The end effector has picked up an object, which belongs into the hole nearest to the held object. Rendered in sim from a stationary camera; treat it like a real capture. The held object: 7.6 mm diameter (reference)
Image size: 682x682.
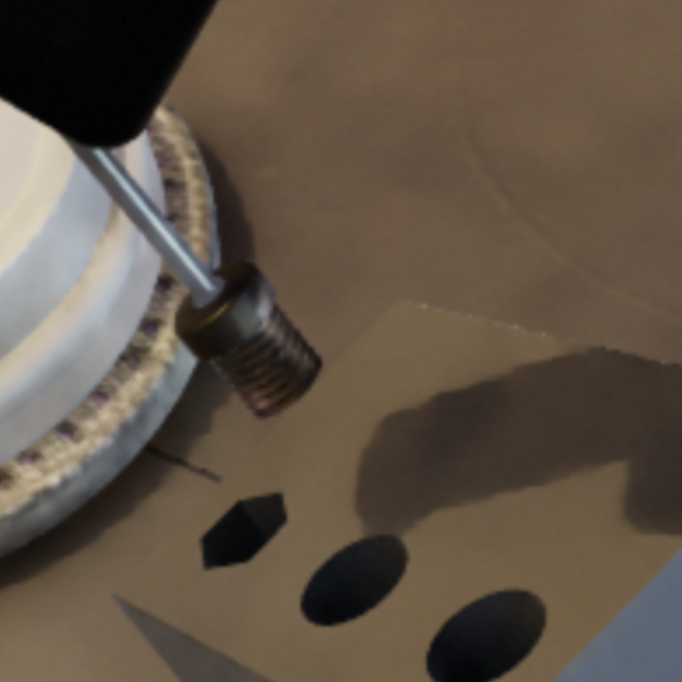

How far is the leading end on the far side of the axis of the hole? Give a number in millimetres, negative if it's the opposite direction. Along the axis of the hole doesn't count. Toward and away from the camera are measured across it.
2.7

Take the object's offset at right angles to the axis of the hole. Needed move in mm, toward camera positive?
2.7 mm

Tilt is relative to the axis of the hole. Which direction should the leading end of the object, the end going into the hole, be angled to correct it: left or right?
left

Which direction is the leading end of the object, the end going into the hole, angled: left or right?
right

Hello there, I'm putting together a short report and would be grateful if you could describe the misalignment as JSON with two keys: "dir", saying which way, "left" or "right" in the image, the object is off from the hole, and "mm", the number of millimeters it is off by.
{"dir": "right", "mm": 4.3}

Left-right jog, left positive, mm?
4.3 mm

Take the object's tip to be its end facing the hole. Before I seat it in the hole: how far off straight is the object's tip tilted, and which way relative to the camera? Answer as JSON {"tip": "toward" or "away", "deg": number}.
{"tip": "toward", "deg": 4}

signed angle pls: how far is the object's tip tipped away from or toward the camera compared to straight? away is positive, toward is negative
-4°
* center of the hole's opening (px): (353, 580)
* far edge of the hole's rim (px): (335, 553)
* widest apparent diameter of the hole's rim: 123 px
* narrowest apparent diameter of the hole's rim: 66 px
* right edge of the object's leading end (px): (320, 356)
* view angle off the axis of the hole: 57°
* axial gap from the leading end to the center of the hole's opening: 16.0 mm
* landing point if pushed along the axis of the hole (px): (387, 532)
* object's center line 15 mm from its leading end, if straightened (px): (180, 232)
